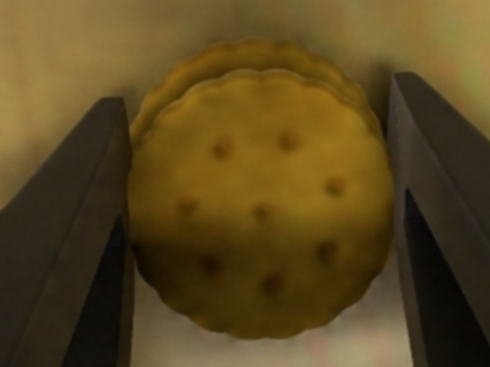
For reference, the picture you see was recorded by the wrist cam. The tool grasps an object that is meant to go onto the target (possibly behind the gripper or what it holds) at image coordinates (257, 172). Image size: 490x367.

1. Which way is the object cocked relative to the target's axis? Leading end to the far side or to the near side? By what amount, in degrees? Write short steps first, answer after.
Leading end at (262, 200)
10 mm back along its center line: (266, 221)
If it were straight, that would be at (265, 227)
The difference has a component of 5.9 px to the near side
At about 7.88 px/mm, that's 5.9 / 7.88 = 0.7 mm
Its tail end leans asin(0.7 / 10) = 4° that way, so its leading end points to the far side
Final answer: 4° to the far side
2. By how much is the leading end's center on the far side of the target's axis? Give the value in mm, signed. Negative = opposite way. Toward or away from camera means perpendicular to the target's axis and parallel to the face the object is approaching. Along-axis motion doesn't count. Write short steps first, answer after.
Leading end at (262, 200), target at (257, 172)
Gap along the axis ≈ 3.7 mm
Pushed straight on, it lands at (261, 191)
Its miss has a component of 19.1 px to the far side
Scale that way ≈ 7.25 px/mm
Offset = 19.1 / 7.25 = 2.6 mm
Final answer: +2.6
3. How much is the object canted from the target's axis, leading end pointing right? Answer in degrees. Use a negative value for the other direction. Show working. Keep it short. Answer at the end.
Leading end at (262, 200)
10 mm back along its center line: (266, 221)
If it were straight, that would be at (265, 227)
The difference has a component of 1.3 px right
At about 8.39 px/mm, that's 1.3 / 8.39 = 0.2 mm
Its tail end leans asin(0.2 / 10) = 1° that way, so its leading end points left
Final answer: -1
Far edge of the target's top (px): (271, 293)
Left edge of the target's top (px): (125, 187)
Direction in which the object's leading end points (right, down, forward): [-0.11, -0.19, 0.97]
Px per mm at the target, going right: 7.6
